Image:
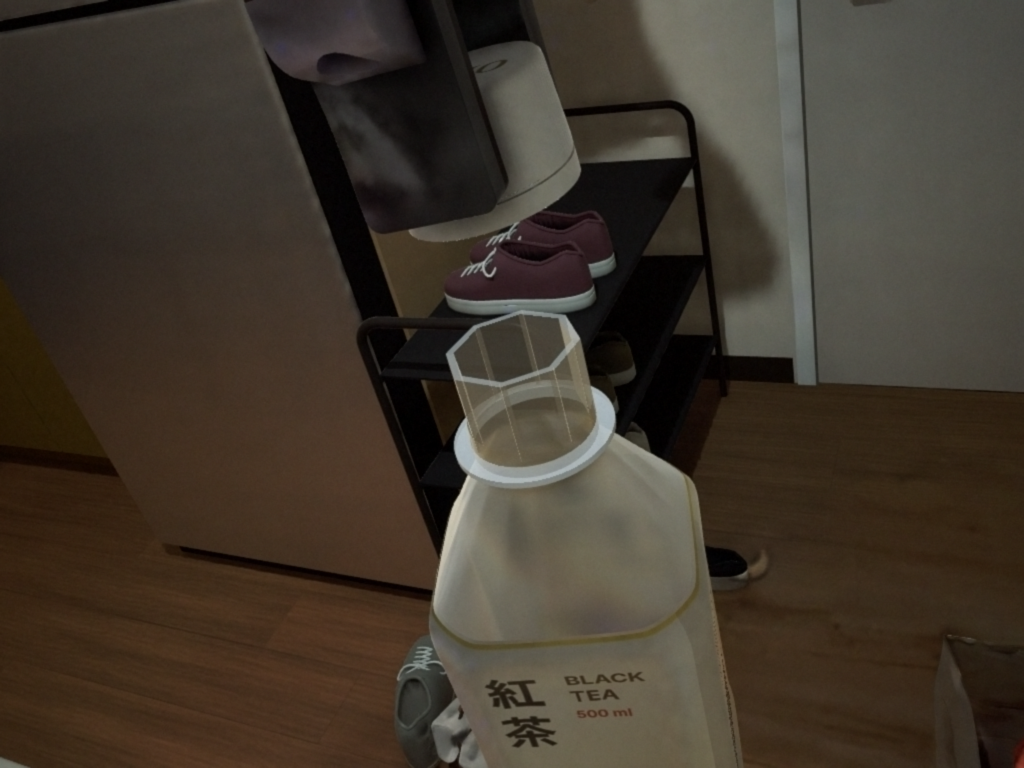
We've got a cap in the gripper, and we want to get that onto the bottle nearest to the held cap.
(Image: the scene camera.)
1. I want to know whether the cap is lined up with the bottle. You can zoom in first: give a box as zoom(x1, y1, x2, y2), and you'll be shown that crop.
zoom(270, 90, 660, 480)
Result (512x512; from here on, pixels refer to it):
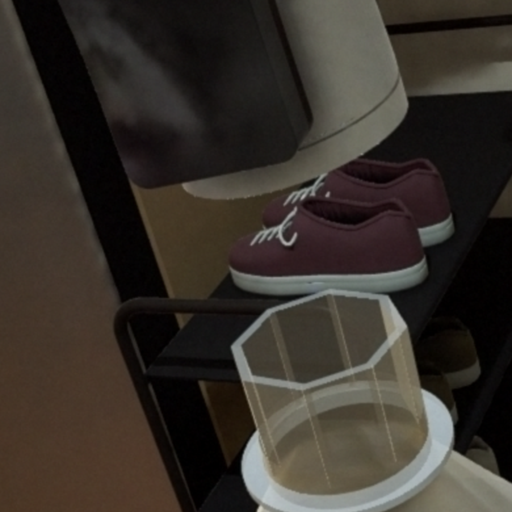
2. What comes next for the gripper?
Swing the cap's back end 5° right and 2° to the near side, pivoting on its leading end. Shift the cap 3.6 mm left. Then guide it straight on.
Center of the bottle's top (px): (317, 336)
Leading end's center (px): (293, 140)
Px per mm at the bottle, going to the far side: 3.6
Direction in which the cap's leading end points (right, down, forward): [0.32, 0.80, 0.51]
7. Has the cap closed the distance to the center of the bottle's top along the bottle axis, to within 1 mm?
No
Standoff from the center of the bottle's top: 29.1 mm
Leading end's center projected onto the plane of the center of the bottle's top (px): (341, 328)
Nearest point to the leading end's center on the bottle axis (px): (266, 149)
